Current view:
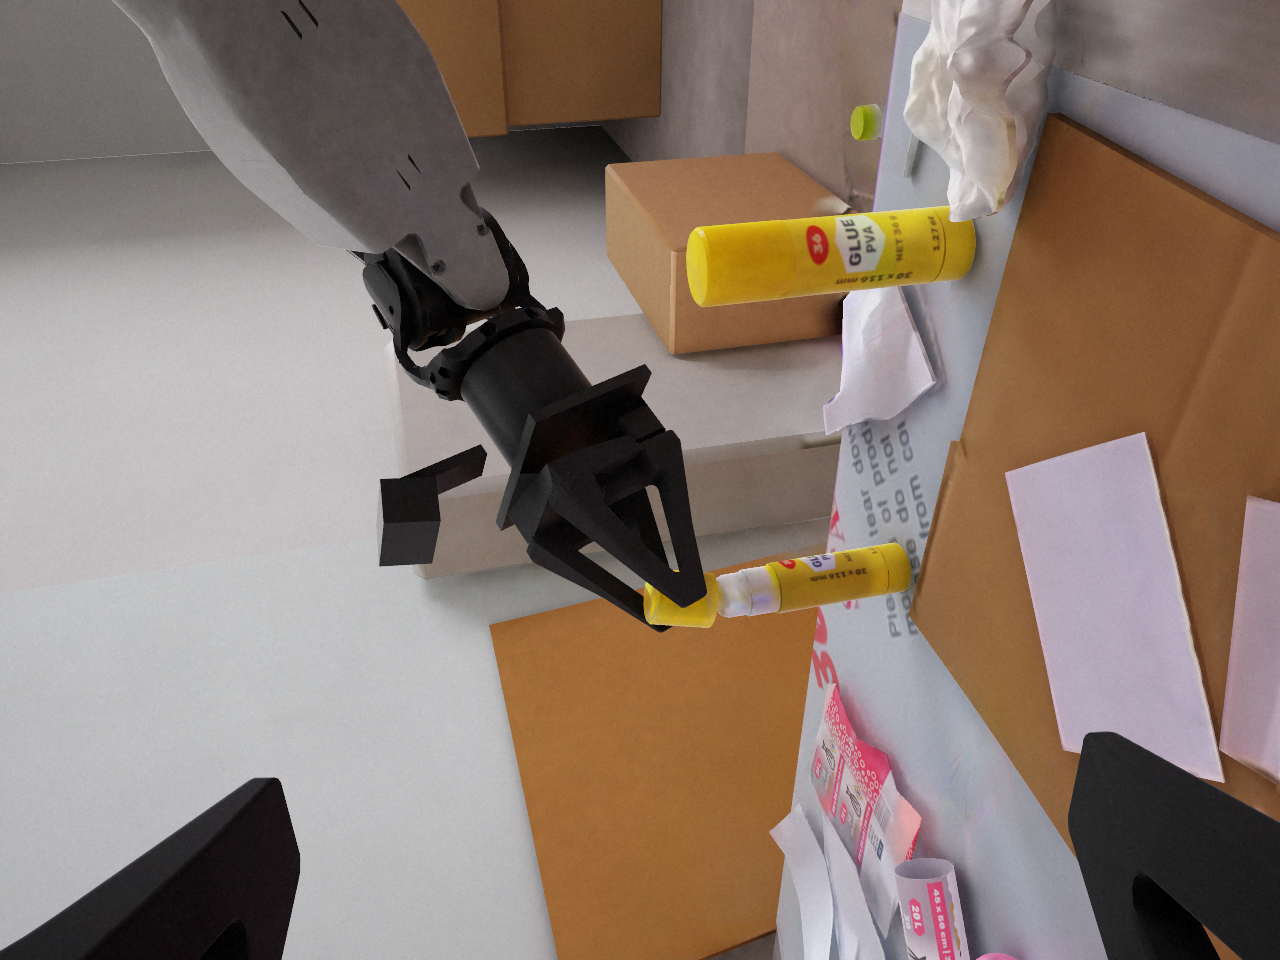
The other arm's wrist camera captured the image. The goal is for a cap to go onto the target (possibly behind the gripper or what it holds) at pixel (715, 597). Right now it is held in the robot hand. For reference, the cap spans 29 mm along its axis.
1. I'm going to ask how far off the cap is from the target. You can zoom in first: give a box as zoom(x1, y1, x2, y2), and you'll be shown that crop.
zoom(620, 520, 740, 640)
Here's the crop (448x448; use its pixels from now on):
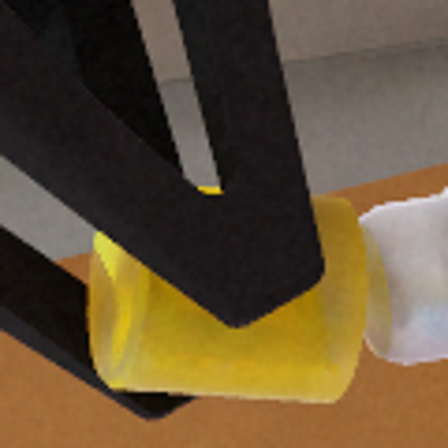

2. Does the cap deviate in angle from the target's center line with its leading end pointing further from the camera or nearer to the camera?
further

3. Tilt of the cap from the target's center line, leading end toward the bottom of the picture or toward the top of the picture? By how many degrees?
13 deg down

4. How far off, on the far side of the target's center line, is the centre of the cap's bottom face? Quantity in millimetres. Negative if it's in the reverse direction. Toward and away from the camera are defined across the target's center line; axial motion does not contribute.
-7.3

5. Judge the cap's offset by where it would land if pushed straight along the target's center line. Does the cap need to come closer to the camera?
No.
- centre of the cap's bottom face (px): (334, 300)
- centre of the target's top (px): (358, 291)
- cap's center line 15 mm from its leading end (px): (220, 291)
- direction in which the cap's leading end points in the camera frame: [0.97, 0.10, 0.24]
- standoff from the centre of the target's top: 5.3 mm
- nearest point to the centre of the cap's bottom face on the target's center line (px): (318, 297)
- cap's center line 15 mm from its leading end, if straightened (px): (220, 319)
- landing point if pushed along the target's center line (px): (374, 293)
